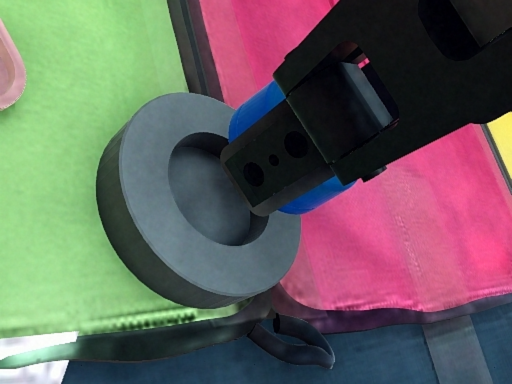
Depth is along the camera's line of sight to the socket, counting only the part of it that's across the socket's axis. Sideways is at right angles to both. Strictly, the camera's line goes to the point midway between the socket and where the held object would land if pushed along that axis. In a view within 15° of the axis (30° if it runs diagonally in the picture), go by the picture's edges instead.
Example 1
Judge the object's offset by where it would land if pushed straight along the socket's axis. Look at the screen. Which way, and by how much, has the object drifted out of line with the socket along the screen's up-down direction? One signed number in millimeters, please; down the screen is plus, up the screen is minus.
+2.2 mm

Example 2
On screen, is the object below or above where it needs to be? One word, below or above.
below

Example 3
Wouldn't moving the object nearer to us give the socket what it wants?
Yes

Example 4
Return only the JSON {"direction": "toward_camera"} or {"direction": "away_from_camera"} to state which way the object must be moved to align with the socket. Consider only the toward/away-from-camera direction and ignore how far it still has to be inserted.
{"direction": "toward_camera"}
